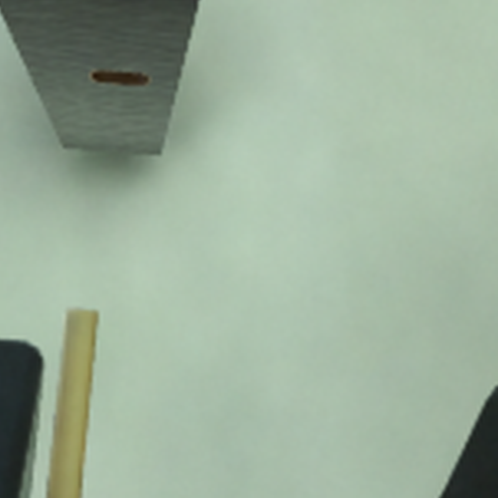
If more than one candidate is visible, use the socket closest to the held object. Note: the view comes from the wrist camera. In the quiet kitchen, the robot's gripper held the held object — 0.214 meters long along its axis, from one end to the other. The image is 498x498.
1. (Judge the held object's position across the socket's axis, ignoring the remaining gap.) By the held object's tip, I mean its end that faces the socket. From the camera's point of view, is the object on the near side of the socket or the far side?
The near side.

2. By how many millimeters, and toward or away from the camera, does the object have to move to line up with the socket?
3.1 mm away from the camera.

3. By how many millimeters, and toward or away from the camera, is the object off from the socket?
3.1 mm toward the camera.

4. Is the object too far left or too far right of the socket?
left

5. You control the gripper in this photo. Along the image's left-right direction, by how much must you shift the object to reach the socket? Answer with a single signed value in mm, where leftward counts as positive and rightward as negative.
-2.7 mm

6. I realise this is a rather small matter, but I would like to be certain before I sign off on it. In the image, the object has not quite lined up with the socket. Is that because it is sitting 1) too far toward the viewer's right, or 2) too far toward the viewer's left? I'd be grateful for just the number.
2
